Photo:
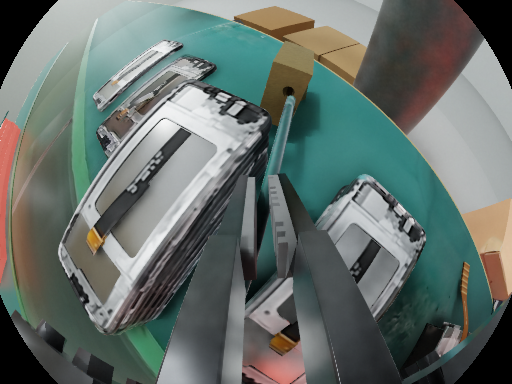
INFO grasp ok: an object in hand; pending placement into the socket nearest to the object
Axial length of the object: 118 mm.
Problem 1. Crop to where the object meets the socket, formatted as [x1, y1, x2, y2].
[220, 50, 320, 150]
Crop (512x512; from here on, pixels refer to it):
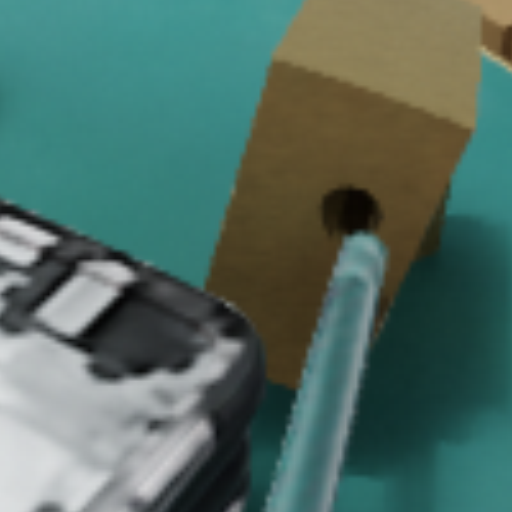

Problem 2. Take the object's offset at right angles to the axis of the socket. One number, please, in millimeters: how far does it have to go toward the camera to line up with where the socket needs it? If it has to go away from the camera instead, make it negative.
+1.5 mm

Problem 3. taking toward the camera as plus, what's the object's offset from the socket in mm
-1.5 mm

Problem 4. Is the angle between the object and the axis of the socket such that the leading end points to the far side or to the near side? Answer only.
Near side

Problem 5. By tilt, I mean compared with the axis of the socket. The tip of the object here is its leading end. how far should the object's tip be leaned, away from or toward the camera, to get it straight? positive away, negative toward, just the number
+6°

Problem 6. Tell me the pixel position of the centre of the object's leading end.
(366, 250)

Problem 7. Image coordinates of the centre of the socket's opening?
(351, 217)

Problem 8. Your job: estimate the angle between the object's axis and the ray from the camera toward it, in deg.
38 degrees

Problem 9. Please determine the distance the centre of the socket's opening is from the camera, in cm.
12.4 cm

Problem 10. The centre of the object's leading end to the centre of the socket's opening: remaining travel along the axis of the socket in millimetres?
4.3 mm

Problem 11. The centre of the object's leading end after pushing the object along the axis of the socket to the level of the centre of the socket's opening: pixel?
(370, 233)

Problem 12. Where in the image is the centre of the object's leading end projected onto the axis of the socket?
(346, 234)

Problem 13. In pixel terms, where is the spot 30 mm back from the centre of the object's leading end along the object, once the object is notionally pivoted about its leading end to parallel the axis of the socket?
(328, 405)
